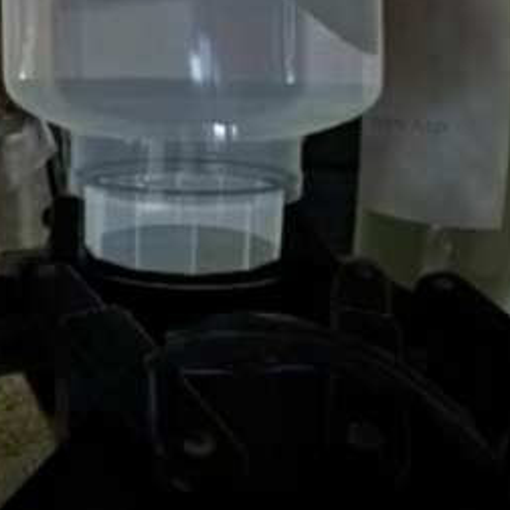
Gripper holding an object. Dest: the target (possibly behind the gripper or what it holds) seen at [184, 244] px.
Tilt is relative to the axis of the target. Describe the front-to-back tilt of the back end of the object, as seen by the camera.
Leaning toward the camera

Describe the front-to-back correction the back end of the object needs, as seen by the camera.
Leaning away from the camera

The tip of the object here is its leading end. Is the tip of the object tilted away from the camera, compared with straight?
Yes
